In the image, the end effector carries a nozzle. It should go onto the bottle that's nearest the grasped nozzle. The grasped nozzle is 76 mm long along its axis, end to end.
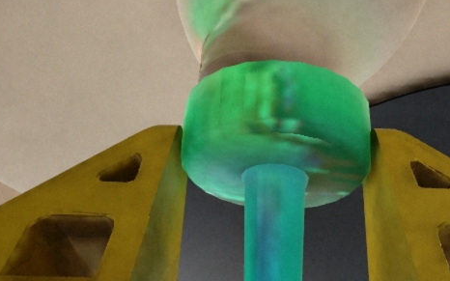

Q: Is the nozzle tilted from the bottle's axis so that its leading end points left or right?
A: Left
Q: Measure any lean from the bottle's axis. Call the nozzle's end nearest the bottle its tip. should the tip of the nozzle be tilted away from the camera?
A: yes
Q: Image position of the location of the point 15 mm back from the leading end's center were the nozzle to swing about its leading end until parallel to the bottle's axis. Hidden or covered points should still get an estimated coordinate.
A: x=259, y=178
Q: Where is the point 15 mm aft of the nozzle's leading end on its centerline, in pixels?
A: x=274, y=190
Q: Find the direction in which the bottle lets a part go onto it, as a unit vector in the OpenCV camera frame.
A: [0.21, -0.68, 0.70]
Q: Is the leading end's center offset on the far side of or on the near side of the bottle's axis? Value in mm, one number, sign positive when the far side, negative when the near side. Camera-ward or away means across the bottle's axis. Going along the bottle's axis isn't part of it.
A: -4
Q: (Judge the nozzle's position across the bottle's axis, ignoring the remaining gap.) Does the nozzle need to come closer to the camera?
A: No.
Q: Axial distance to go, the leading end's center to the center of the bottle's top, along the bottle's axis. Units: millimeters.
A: 5 mm
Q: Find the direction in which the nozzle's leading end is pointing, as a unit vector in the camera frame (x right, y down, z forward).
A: [0.04, -0.83, 0.56]
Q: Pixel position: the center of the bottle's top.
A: x=259, y=101
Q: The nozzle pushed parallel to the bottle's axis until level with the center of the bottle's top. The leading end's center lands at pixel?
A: x=283, y=90
